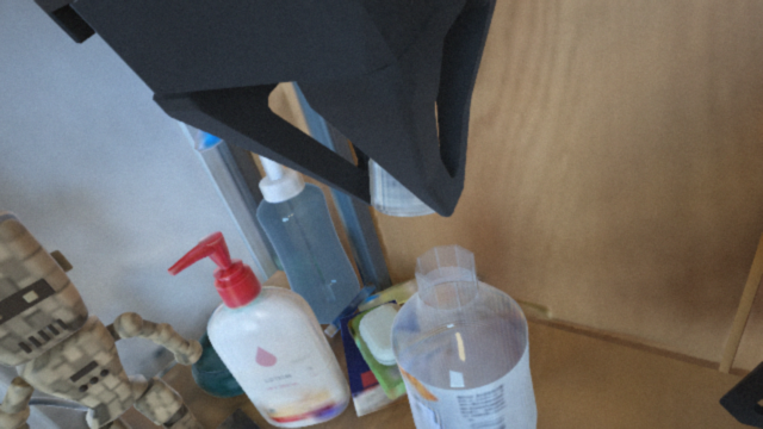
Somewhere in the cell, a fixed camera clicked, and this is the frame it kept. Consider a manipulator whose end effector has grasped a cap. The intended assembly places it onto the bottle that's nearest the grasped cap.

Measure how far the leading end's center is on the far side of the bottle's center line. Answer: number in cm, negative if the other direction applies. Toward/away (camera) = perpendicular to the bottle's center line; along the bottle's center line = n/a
0.70
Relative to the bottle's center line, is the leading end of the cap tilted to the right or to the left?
left
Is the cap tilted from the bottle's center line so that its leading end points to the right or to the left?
left
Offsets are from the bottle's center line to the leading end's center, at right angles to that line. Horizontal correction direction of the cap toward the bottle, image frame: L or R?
R
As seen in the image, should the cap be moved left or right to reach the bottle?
Right
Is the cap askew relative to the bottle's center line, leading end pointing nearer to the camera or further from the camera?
nearer
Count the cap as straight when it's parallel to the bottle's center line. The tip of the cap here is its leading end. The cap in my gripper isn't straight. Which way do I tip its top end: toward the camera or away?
Toward the camera.
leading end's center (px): (410, 205)
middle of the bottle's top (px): (444, 263)
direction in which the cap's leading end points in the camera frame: [0.07, 0.95, 0.31]
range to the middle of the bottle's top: 14.7 cm
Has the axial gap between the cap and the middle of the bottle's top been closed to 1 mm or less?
no
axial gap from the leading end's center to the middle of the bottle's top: 2.40 cm
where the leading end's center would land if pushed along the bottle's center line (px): (422, 256)
